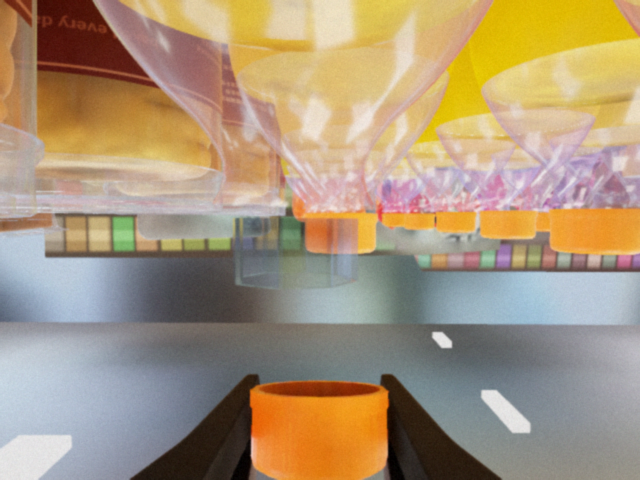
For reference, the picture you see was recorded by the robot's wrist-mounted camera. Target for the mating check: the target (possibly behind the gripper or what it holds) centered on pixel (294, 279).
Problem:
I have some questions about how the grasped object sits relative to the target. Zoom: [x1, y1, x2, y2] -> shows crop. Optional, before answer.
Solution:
[130, 150, 420, 440]
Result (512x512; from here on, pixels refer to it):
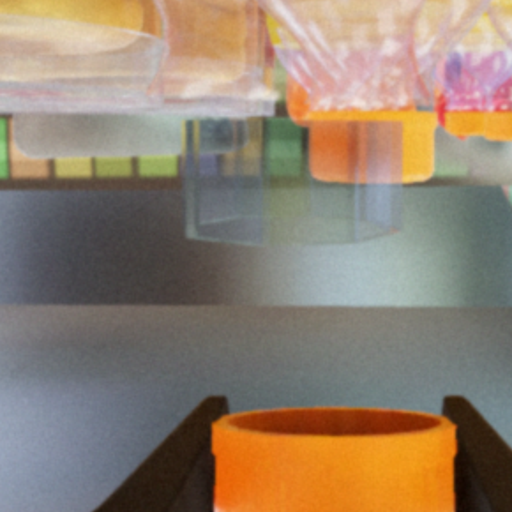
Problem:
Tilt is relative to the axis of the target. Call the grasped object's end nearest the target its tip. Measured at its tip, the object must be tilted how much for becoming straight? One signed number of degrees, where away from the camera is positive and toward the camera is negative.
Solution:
-15°
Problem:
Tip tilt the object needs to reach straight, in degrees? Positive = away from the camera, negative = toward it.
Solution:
-15°
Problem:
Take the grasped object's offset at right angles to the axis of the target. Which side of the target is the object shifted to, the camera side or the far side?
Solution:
The far side, 8.3 mm.
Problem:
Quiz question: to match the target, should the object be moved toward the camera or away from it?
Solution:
Toward it
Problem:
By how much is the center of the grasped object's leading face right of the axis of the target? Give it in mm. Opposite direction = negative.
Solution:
5.6
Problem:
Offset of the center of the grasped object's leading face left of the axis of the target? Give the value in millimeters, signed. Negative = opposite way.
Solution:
-5.6
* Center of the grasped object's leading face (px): (334, 420)
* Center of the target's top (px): (289, 228)
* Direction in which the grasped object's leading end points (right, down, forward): [0.00, -0.98, 0.20]
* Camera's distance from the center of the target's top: 9.3 cm
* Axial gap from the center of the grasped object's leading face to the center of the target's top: 26.4 mm
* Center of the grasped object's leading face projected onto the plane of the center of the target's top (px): (335, 219)
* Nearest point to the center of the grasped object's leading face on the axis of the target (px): (289, 447)
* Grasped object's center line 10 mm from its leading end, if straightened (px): (334, 495)
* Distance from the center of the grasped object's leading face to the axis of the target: 10.0 mm
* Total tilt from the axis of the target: 15°
